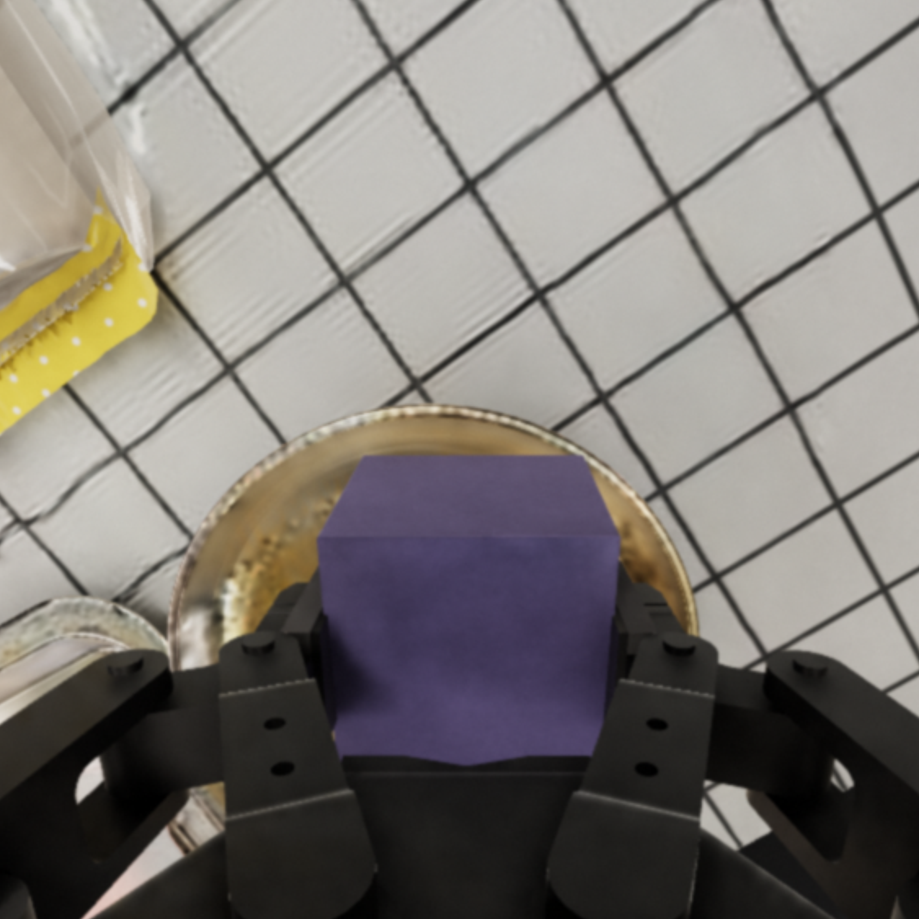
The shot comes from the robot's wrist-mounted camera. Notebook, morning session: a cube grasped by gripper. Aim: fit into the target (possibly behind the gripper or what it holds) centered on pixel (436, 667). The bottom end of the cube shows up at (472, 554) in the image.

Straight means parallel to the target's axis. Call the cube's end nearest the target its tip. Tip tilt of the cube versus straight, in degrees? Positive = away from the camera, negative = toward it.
-4°
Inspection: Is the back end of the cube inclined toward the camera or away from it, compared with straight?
The back end is inclined 4° away from the camera.
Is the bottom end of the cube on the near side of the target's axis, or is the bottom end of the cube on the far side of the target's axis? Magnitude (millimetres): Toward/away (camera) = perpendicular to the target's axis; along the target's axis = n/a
Near side, 35.5 mm
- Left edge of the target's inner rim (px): (184, 640)
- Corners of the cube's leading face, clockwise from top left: (360, 454), (583, 454), (573, 644), (373, 644)
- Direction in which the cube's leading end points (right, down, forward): [0.00, -0.39, 0.92]
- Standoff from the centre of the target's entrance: 7.0 mm
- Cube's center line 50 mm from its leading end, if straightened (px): (467, 644)
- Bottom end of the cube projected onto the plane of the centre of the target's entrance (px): (473, 546)
